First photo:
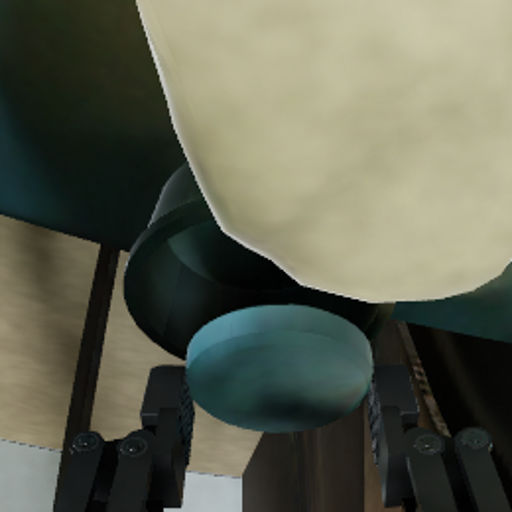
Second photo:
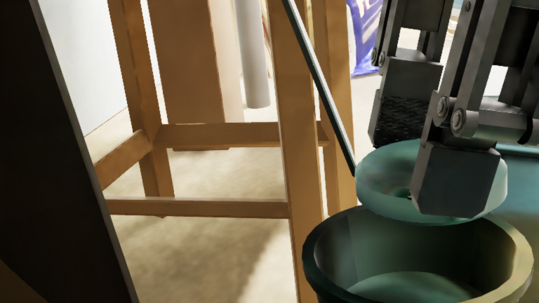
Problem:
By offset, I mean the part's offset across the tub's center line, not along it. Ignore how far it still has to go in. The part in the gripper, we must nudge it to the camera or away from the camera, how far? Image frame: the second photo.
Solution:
Away from the camera, 3.4 mm.
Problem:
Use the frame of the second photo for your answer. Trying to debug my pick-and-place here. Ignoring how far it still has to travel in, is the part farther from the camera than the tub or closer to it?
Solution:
Closer
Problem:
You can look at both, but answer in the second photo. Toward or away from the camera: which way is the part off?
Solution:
Toward the camera
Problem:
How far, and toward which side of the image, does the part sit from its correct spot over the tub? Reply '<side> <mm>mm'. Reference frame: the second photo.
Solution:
right 5.5mm
